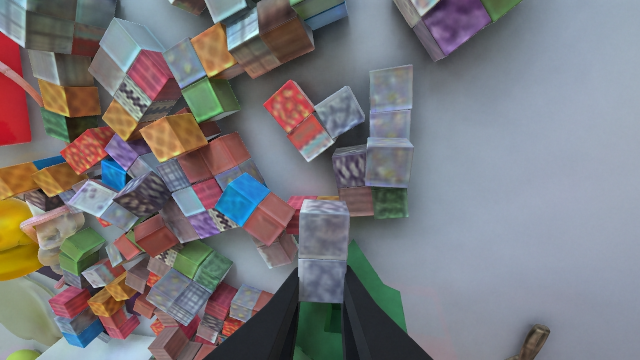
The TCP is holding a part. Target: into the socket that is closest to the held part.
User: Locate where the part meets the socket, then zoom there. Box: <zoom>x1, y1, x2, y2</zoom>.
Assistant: <zoom>230, 160, 430, 360</zoom>
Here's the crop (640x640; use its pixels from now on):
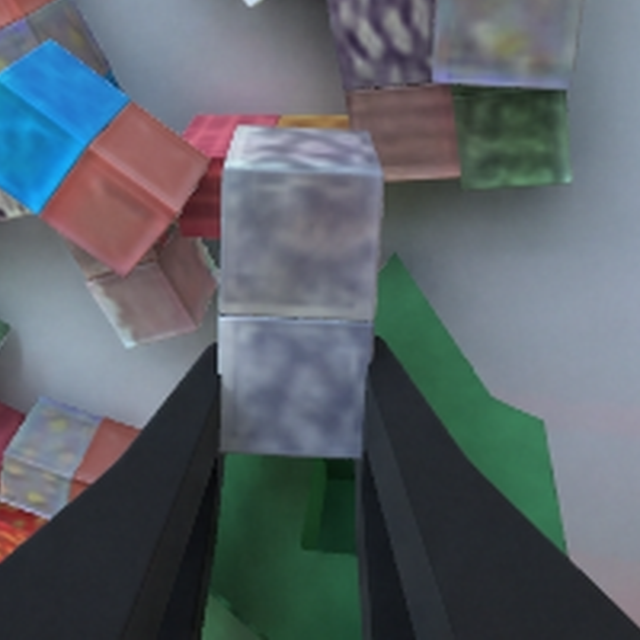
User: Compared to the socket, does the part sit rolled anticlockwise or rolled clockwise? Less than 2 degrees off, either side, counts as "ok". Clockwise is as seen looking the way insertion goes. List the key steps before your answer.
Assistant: Across its leading end, its midline runs from [222, 406] to [360, 412]
Matched to the socket, that would run from [225, 398] to [360, 420]
So it's rolled about 10° anticlockwise
Answer: anticlockwise
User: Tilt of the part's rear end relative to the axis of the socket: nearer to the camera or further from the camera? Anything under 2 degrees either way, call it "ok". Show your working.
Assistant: If it were straight, the part would be seen about 44° from end-on
It's seen about 54° from end-on
Its rear end leans 54 - 44 = 10° further from the camera, so its leading end points nearer to the camera
Answer: further
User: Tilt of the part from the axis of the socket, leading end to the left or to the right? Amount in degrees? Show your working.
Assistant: Leading end at [291, 409]
30 mm back along its center line: [300, 216]
If it were straight, that would be at [266, 237]
The difference has a component of 34.1 px to the right
At about 7.36 px/mm, that's 34.1 / 7.36 = 4.6 mm
Its rear end leans asin(4.6 / 30) = 9° that way, so its leading end points to the left
Answer: 9 degrees left
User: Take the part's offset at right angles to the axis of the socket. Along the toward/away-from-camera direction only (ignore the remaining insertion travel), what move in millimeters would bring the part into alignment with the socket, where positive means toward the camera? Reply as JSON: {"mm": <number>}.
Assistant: {"mm": -1.0}
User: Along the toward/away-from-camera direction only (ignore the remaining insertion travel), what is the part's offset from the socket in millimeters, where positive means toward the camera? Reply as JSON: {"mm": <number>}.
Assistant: {"mm": 1.0}
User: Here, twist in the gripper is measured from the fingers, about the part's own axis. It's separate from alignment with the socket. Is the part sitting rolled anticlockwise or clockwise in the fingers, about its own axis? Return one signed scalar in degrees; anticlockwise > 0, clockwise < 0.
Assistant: 1
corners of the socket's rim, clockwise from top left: [319, 426], [447, 435], [451, 565], [299, 549]
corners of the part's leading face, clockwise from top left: [229, 365], [354, 371], [366, 462], [214, 455]
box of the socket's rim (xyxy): [299, 426, 451, 565]
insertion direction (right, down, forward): [0.11, 0.93, 0.35]
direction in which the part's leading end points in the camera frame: [-0.04, 0.98, 0.18]
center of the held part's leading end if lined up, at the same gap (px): [370, 394]
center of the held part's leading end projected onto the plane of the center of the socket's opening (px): [304, 503]
